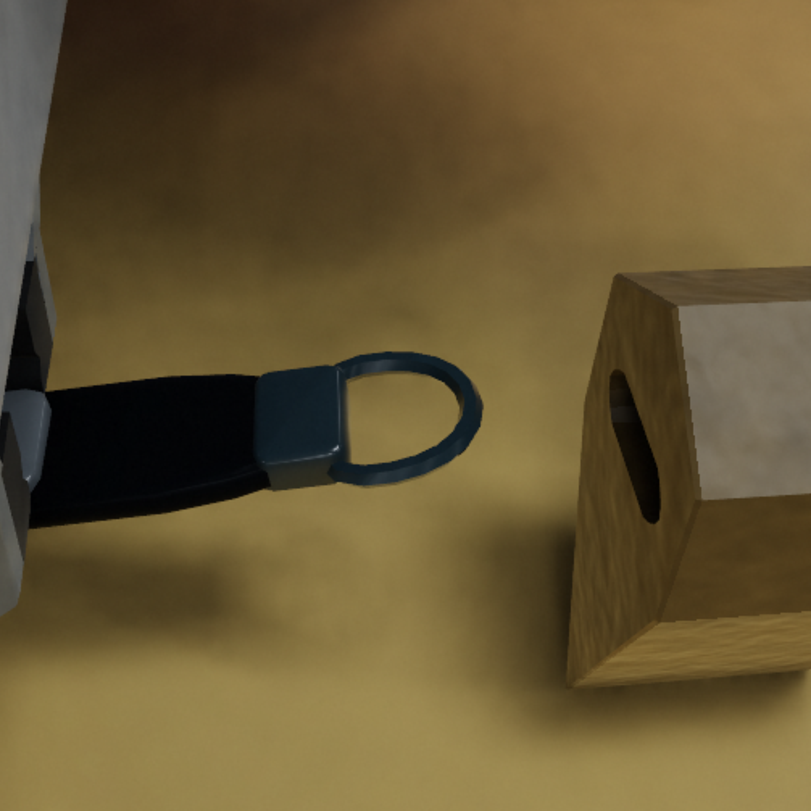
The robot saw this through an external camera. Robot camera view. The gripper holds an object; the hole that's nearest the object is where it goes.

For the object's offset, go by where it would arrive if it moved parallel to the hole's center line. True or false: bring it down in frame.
True

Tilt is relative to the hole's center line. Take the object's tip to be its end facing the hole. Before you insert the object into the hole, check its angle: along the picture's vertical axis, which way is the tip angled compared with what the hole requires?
Up

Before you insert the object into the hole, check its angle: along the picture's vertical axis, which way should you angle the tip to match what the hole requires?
Down

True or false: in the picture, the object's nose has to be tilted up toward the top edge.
False

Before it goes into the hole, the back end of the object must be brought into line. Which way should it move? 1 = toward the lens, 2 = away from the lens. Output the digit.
1

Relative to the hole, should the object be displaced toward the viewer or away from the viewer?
Toward the viewer

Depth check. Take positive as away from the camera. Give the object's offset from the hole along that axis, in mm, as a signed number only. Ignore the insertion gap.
+4.4

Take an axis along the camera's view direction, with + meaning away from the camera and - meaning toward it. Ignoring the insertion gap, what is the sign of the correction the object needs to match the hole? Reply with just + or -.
-
